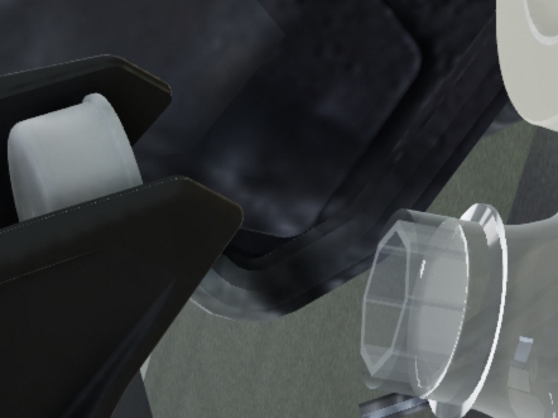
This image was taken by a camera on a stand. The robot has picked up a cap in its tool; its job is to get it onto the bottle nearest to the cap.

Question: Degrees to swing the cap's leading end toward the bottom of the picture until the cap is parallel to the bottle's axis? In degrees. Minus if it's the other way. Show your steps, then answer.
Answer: Leading end at x=123, y=196
10 mm back along its center line: x=52, y=216
If it were straight, that would be at x=50, y=183
The difference has a component of 32.2 px toward the bottom of the picture
At about 7.55 px/mm, that's 32.2 / 7.55 = 4.3 mm
Its rear end leans asin(4.3 / 10) = 25° that way, so its leading end points toward the top of the picture
Answer: 25
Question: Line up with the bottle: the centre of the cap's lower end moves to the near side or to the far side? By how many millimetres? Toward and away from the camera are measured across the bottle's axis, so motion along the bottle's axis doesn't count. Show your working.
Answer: Leading end at x=123, y=196, bottle at x=385, y=298
Gap along the axis ≈ 39.3 mm
Pushed straight on, it lands at x=400, y=246
Its miss has a component of 5.8 px to the near side
Scale that way ≈ 2.03 px/mm
Offset = 5.8 / 2.03 = 2.9 mm
Answer: 2.9 mm to the far side
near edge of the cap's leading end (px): x=147, y=198
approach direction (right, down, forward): [0.93, 0.20, 0.32]
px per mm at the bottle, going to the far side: 2.0
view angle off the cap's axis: 78°
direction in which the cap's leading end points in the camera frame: [0.91, -0.24, 0.35]
